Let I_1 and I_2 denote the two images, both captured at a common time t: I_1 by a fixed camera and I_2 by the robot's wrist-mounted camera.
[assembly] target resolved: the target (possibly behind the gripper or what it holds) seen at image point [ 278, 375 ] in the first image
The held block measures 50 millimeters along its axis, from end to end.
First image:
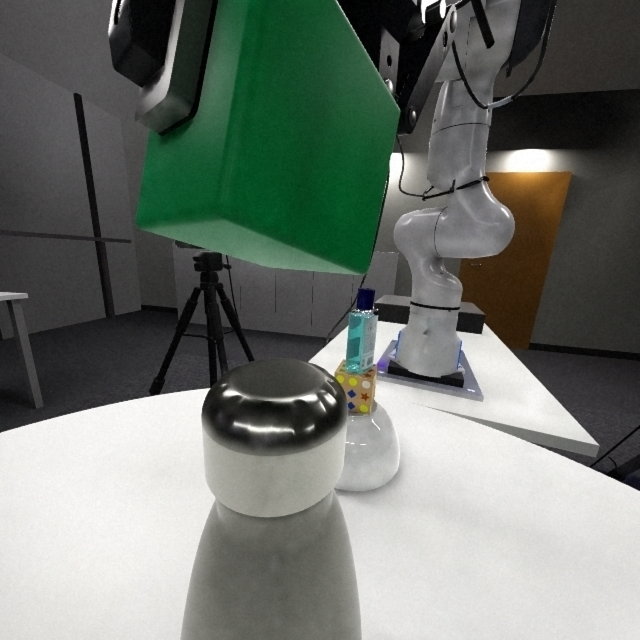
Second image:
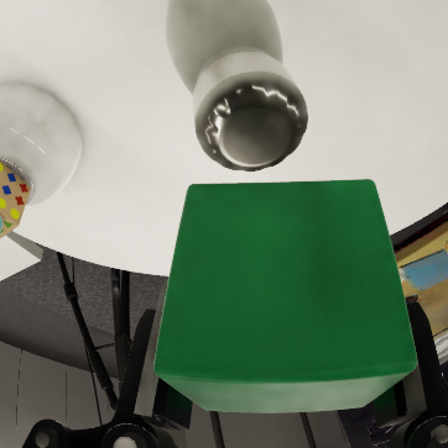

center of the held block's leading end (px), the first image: (255, 253)
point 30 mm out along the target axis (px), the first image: (279, 273)
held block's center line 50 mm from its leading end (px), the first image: (286, 79)
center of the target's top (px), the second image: (257, 138)
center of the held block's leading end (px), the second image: (282, 235)
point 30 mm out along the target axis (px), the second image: (277, 199)
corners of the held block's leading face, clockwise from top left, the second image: (187, 180), (375, 175), (349, 271), (215, 275)
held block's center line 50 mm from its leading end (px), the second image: (285, 401)
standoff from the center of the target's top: 35.0 mm
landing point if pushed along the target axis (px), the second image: (258, 162)
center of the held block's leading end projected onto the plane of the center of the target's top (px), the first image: (256, 363)
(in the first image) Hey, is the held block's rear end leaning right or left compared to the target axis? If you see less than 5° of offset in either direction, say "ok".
right
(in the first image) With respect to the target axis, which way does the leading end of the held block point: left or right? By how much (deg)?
left, 10°
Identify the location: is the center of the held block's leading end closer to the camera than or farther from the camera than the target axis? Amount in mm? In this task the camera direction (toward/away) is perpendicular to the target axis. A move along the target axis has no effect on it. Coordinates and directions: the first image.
farther, 9.3 mm
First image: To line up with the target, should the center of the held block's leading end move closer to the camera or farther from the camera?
closer
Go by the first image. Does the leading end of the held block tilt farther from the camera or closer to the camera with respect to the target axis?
closer
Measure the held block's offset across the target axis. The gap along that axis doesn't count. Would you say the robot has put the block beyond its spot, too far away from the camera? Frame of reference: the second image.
Yes
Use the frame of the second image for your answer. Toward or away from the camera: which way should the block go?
Toward the camera
